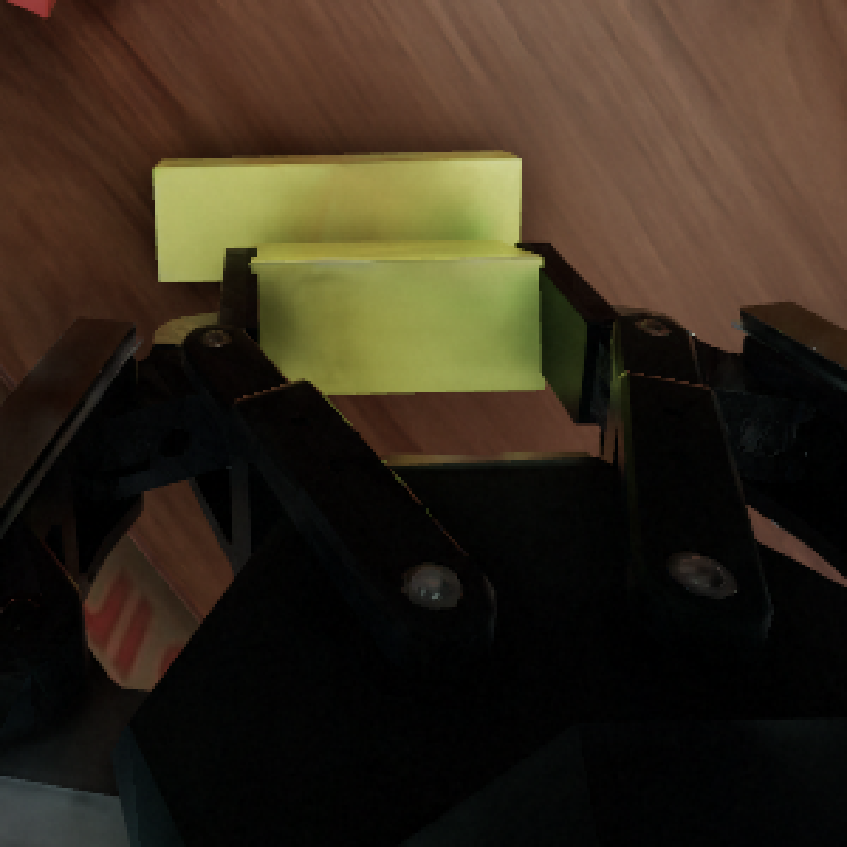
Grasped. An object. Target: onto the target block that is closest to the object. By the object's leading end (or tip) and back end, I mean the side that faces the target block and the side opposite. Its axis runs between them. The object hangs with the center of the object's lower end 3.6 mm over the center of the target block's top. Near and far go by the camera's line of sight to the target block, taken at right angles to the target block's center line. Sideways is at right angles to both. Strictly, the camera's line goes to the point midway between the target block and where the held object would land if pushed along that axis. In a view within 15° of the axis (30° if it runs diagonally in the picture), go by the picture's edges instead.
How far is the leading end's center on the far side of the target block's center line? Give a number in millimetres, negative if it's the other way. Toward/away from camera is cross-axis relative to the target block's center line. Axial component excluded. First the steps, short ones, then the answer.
Leading end at (375, 297), target block at (338, 221)
Gap along the axis ≈ 3.6 mm
Pushed straight on, it lands at (373, 292)
Its miss has a component of 78.6 px away from the camera
Scale that way ≈ 3.91 px/mm
Offset = 78.6 / 3.91 = 20.1 mm
=> 20.1

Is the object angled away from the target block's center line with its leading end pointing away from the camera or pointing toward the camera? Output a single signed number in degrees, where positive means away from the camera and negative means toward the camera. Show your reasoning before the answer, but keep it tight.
If it were straight, the object would be seen about 22° from end-on
It's seen about 16° from end-on
Its back end leans 22 - 16 = 6° toward the camera, so its leading end points away from the camera
=> 6

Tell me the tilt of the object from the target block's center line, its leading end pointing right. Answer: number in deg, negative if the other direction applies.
-3

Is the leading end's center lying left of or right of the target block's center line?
right

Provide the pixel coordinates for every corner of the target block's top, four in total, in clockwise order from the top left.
(152, 166), (523, 157), (520, 274), (157, 284)

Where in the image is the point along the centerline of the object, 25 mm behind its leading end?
(395, 324)

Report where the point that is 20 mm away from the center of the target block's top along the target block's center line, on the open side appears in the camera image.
(348, 244)

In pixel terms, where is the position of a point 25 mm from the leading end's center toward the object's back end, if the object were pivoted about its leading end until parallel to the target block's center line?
(394, 339)
